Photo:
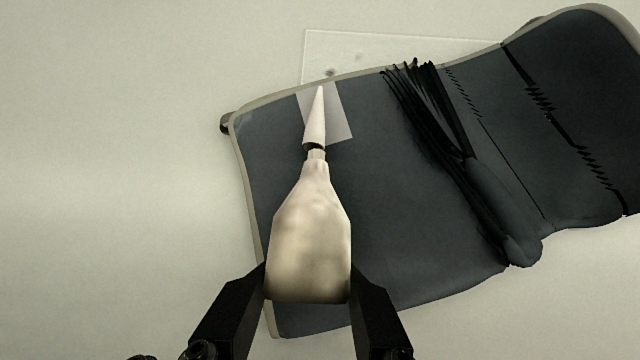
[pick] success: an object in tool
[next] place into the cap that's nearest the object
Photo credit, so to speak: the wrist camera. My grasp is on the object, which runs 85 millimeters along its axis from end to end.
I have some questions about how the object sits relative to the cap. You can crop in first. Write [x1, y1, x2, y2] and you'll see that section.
[270, 100, 370, 200]
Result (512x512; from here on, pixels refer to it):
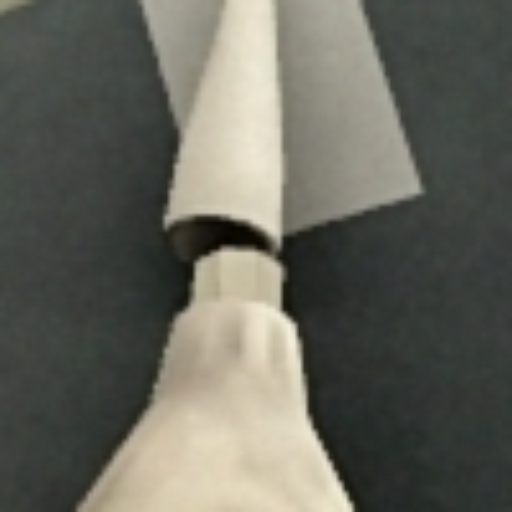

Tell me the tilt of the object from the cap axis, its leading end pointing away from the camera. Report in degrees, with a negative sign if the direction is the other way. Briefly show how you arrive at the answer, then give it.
If it were straight, the object would be seen about 65° from end-on
It's seen about 56° from end-on
Its rear end leans 65 - 56 = 9° nearer to the camera, so its leading end points further from the camera
Final answer: 9

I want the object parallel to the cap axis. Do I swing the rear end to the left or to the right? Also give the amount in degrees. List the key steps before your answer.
Leading end at (239, 274)
30 mm back along its center line: (223, 488)
If it were straight, that would be at (213, 499)
The difference has a component of 8.6 px to the right
At about 8.42 px/mm, that's 8.6 / 8.42 = 1.0 mm
Its rear end leans asin(1.0 / 30) = 2° that way, so its leading end points to the left
Final answer: 2° left

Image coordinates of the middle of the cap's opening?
(220, 244)

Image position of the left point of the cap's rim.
(170, 237)

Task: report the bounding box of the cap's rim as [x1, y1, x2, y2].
[170, 219, 270, 266]

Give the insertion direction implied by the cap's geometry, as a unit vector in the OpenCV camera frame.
[0.10, -0.94, 0.32]

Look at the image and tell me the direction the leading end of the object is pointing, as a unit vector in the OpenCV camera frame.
[0.05, -0.89, 0.45]

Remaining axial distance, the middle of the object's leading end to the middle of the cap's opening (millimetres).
5.4 mm

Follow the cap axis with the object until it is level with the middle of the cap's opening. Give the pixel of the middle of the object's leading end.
(243, 236)
